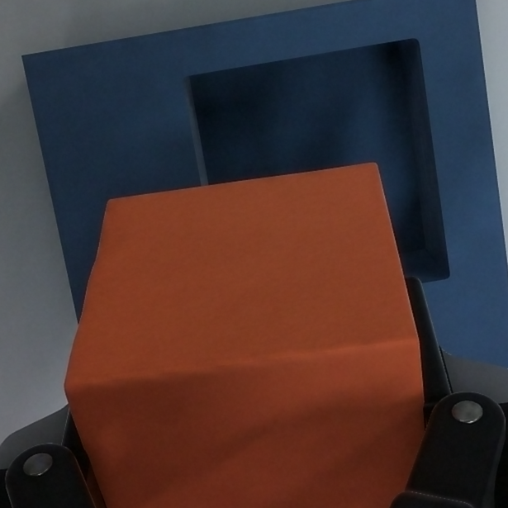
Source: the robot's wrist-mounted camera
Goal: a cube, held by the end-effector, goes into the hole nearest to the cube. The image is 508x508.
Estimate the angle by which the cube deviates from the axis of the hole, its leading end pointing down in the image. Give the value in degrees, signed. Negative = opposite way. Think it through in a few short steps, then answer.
Leading end at (262, 292)
50 mm back along its center line: (267, 450)
If it were straight, that would be at (269, 366)
The difference has a component of 91.0 px down in the image
At about 5.05 px/mm, that's 91.0 / 5.05 = 18.0 mm
Its rear end leans asin(18.0 / 50) = 21° that way, so its leading end points up in the image
Final answer: -21

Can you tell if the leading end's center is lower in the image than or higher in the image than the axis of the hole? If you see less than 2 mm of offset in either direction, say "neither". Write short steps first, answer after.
Leading end at (262, 292), hole at (319, 180)
Gap along the axis ≈ 26.8 mm
Pushed straight in, it lands at (259, 264)
Its miss has a component of 83.6 px down in the image
Scale that way ≈ 3.78 px/mm
Offset = 83.6 / 3.78 = 22.1 mm
Final answer: lower

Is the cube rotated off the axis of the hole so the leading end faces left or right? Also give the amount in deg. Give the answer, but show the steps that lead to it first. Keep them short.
Leading end at (262, 292)
50 mm back along its center line: (267, 450)
If it were straight, that would be at (269, 366)
The difference has a component of 1.7 px left
At about 5.34 px/mm, that's 1.7 / 5.34 = 0.3 mm
Its rear end leans asin(0.3 / 50) = 0° that way
Final answer: 0°

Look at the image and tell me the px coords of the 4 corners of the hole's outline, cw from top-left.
(181, 76), (418, 37), (450, 278), (224, 316)
